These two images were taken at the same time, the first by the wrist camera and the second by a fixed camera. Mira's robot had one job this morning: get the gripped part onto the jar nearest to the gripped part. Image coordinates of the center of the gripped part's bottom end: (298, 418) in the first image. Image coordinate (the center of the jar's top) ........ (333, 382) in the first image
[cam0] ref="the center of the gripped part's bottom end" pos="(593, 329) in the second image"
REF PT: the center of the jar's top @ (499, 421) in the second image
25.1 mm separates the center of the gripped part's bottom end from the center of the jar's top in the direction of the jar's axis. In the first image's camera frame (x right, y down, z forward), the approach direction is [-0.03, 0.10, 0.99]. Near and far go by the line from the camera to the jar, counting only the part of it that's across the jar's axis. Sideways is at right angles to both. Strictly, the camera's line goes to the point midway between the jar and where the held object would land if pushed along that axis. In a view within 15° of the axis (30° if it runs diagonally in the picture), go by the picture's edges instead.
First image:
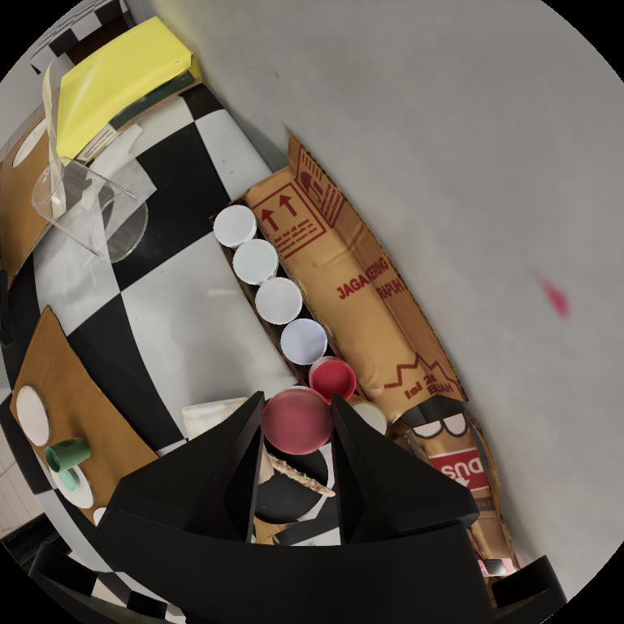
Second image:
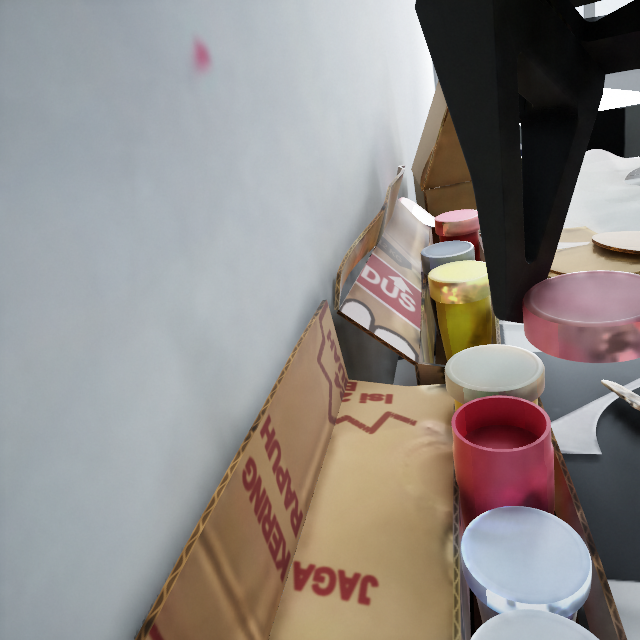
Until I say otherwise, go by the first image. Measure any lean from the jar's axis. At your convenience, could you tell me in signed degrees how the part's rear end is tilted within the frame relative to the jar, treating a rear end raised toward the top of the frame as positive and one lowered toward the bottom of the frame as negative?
+2°
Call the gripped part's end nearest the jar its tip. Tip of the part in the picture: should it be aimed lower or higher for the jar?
higher
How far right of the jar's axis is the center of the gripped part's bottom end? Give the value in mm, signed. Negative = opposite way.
-18.9
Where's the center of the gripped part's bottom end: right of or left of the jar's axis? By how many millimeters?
18.9 mm left
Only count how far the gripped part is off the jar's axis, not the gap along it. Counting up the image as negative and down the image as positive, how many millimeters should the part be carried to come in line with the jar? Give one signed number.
-12.1 mm
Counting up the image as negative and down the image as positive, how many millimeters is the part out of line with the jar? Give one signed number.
+12.1 mm
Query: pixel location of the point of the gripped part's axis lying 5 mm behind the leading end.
(297, 420)
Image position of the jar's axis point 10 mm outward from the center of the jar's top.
(335, 386)
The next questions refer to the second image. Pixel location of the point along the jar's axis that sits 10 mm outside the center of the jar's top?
(497, 389)
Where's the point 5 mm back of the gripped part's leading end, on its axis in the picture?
(593, 310)
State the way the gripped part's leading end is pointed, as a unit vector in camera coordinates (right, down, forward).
[0.22, 0.88, 0.41]
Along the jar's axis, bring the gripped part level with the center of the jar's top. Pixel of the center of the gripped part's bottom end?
(592, 417)
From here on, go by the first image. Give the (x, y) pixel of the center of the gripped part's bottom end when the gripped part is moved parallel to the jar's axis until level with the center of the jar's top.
(298, 404)
